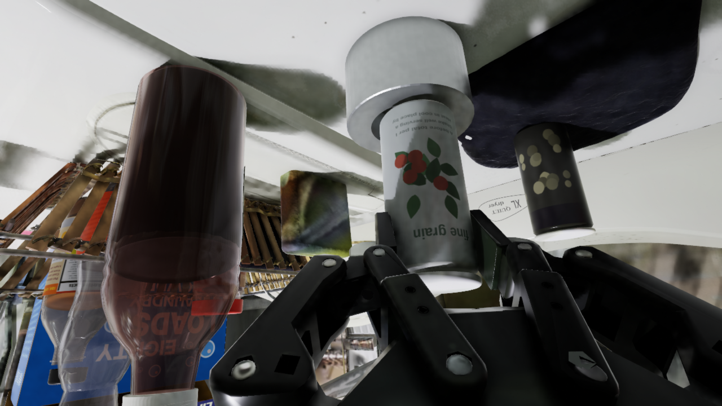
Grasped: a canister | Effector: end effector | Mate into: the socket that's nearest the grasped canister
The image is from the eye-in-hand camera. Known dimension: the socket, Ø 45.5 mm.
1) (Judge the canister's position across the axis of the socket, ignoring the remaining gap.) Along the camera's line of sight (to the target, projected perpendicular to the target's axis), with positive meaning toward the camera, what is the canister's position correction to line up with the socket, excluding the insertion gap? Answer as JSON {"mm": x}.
{"mm": -8.9}
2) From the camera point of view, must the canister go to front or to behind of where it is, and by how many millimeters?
To behind, 8.9 mm
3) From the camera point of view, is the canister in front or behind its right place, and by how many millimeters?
In front, 8.9 mm
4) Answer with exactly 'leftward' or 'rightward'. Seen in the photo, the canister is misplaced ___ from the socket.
rightward
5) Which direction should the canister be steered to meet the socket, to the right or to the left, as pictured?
It should be steered to the left.
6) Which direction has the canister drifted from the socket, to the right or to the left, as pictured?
It has drifted to the right.
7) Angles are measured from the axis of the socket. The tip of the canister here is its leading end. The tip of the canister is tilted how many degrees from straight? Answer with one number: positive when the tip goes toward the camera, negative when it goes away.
-3°
